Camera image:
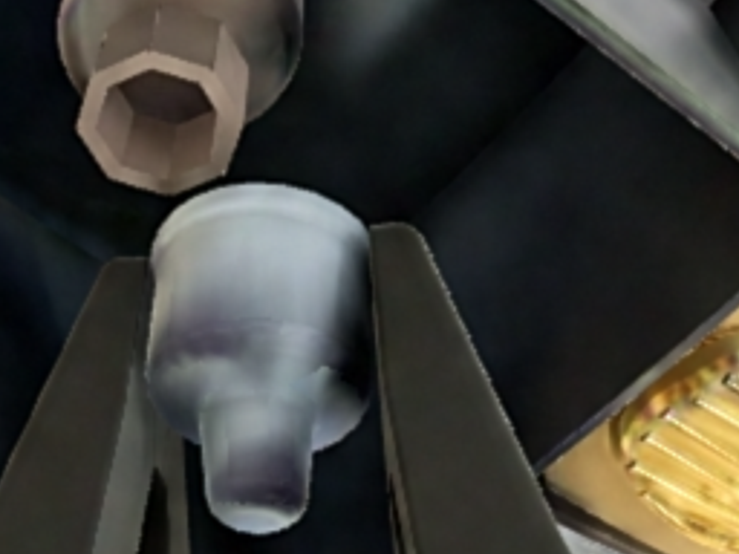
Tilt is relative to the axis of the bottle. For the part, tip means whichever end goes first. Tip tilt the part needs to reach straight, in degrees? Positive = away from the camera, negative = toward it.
+12°
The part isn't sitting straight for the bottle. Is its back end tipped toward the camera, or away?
Away
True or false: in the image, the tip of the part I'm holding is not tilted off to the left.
False
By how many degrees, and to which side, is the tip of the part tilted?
2° to the left
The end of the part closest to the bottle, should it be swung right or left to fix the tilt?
It should be swung right.
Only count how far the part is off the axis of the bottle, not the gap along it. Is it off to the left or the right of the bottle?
right
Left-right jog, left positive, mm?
9 mm
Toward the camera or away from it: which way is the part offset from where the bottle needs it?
Away
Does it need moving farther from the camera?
No.
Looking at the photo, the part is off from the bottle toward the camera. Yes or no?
No
